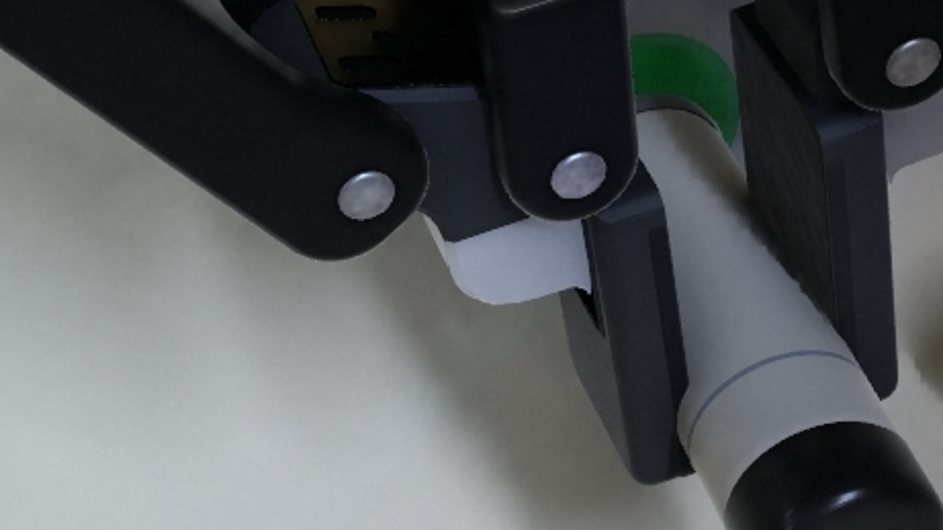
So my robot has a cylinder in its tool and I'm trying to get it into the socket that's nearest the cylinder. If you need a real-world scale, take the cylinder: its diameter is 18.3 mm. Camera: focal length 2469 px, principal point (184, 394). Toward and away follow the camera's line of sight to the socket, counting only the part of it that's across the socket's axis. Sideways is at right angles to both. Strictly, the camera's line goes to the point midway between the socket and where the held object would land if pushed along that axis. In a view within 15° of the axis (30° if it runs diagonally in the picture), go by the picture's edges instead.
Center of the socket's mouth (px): (633, 132)
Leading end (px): (635, 161)
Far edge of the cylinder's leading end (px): (671, 212)
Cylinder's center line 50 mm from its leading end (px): (813, 484)
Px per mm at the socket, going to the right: 9.4
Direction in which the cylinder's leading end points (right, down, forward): [-0.19, -0.66, 0.72]
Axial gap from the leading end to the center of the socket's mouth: 5.9 mm
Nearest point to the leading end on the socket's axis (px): (652, 160)
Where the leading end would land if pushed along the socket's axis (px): (617, 133)
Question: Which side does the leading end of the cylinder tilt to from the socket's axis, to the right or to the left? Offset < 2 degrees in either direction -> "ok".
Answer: Right
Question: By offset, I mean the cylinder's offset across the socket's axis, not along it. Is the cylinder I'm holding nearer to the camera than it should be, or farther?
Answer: It's nearer than it should be.
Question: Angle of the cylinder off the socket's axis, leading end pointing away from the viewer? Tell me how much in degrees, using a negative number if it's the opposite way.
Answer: -4.0
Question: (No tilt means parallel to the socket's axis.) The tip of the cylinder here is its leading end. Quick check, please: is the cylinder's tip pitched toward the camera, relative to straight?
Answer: Yes
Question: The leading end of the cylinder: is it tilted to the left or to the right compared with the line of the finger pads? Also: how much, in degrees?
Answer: Right, 1.4 degrees
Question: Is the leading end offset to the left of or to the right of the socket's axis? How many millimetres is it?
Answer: Left, 1.5 mm
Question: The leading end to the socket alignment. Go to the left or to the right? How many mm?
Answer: Right, 1.5 mm
